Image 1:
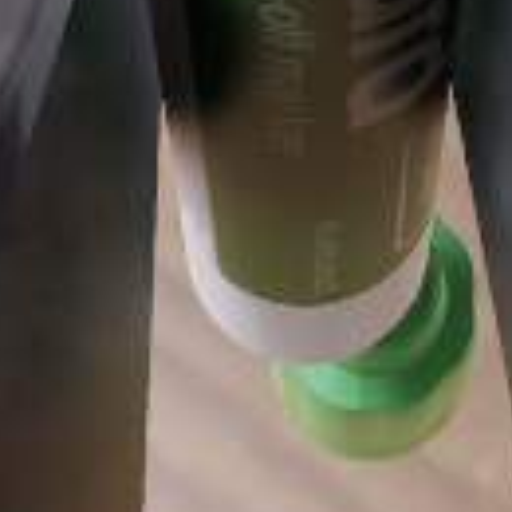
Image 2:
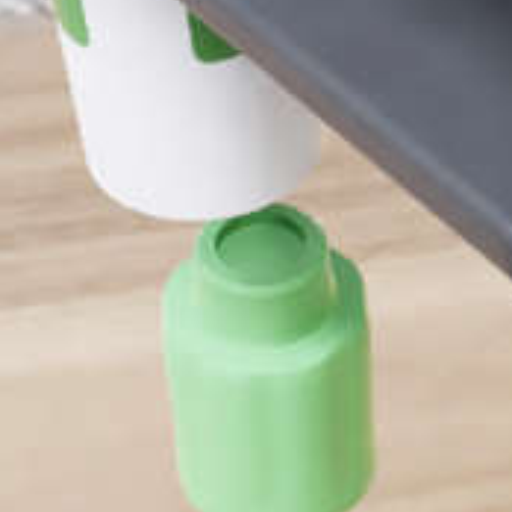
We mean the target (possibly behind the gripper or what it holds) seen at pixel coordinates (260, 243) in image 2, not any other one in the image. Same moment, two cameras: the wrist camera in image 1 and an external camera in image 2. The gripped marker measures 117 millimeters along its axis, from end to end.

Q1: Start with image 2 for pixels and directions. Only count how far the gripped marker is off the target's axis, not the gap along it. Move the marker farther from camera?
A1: Yes
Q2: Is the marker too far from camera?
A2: No
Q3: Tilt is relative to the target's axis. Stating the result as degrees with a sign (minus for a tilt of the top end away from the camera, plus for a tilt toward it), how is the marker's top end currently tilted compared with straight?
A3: -4°
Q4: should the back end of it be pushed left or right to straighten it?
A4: right
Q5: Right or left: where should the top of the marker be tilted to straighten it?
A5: right
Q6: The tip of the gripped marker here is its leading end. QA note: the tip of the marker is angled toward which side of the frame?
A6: Right
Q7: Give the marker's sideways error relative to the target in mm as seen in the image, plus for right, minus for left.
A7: -3.2 mm
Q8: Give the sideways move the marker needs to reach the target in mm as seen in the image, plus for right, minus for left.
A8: +3.2 mm
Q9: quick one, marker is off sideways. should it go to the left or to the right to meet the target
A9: to the right
